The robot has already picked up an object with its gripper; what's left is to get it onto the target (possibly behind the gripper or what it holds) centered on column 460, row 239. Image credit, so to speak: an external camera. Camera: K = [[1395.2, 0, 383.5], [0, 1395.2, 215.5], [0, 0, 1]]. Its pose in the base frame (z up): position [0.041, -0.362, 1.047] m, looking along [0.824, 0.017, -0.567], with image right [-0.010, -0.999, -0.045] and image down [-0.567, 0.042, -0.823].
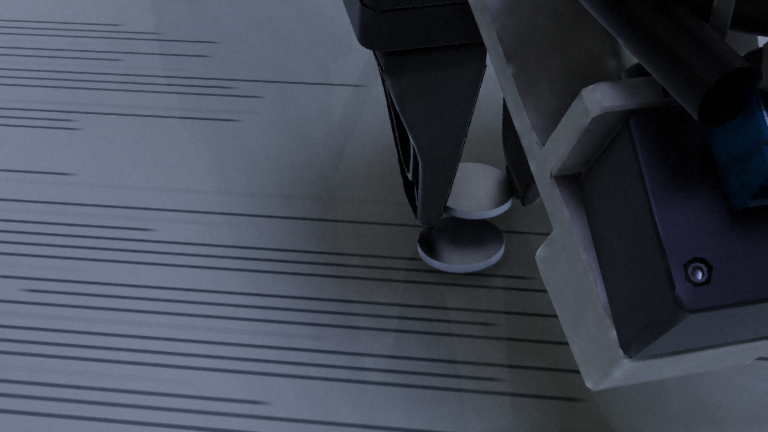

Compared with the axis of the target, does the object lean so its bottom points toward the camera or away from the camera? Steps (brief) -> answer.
If it were straight, the object would be seen about 56° from end-on
It's seen about 54° from end-on
Its tail end leans 56 - 54 = 2° toward the camera, so its bottom points away from the camera
=> away

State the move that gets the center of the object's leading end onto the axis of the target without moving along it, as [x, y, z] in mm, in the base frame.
[-11.5, 3.1, 0.0]

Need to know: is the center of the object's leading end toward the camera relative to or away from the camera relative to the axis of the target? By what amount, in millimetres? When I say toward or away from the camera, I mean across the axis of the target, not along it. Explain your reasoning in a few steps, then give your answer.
Bottom at (471, 197), target at (460, 239)
Gap along the axis ≈ 3.7 mm
Pushed straight on, it lands at (471, 210)
Its miss has a component of 28.8 px away from the camera
Scale that way ≈ 2.47 px/mm
Offset = 28.8 / 2.47 = 11.7 mm
=> away, 11.7 mm

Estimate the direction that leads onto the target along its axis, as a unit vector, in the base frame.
[0.00, 0.00, -1.00]

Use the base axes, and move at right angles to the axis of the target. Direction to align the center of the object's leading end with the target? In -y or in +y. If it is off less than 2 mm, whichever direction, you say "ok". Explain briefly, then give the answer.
Move right ≈ -2.5 mm, along [-0.05, -1.00, 0.00]
Move away from the camera ≈ -11.7 mm, along [1.00, -0.05, 0.00]
y: -2.5 × -1.0 + -11.7 × -0.05 = 3.1 mm
=> +y

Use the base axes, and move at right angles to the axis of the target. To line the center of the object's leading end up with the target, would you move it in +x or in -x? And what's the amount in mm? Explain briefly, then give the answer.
Move right ≈ -2.5 mm, along [-0.05, -1.00, 0.00]
Move away from the camera ≈ -11.7 mm, along [1.00, -0.05, 0.00]
x: -2.5 × -0.05 + -11.7 × 1.0 = -11.6 mm
=> -x, 11.6 mm

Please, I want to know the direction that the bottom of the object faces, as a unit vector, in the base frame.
[0.04, 0.07, -1.00]

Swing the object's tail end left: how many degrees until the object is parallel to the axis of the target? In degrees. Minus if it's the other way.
4

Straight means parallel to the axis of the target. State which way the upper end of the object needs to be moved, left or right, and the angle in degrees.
Left, 4 degrees

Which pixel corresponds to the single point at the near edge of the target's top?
(461, 265)

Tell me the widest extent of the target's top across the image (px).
87 px

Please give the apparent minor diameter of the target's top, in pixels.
51 px

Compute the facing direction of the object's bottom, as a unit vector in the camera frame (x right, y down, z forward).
[-0.02, 0.80, 0.60]
